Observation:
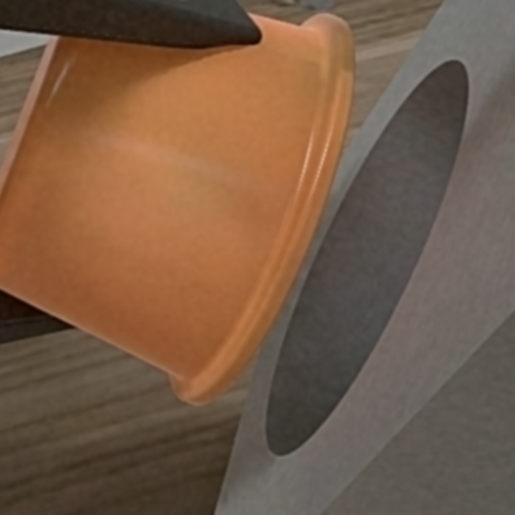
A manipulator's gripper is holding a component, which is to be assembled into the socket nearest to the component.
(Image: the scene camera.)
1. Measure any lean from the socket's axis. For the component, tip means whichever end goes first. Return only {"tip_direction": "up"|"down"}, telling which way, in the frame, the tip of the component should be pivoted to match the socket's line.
{"tip_direction": "down"}
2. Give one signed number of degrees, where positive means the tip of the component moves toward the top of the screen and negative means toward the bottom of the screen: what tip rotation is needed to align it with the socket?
-4
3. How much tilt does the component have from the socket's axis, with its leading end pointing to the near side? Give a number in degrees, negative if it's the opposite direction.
-7
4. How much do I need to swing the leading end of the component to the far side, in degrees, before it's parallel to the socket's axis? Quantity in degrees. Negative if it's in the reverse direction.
-7
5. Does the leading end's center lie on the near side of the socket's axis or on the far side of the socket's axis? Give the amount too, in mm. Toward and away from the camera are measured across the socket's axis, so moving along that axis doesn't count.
far side, 0.3 mm
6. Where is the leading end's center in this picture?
x=260, y=210
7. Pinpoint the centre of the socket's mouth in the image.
x=358, y=255
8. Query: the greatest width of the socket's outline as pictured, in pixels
434 px
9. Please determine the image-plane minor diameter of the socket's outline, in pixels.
96 px
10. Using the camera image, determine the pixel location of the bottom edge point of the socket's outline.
x=269, y=448
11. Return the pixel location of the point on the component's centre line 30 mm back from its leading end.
x=76, y=141
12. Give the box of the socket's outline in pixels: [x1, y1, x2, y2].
[265, 60, 468, 456]
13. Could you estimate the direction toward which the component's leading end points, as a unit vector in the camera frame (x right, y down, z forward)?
[0.93, 0.34, 0.10]
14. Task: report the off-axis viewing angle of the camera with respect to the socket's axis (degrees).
78°
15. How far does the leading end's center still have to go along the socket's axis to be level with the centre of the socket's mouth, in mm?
16.4 mm
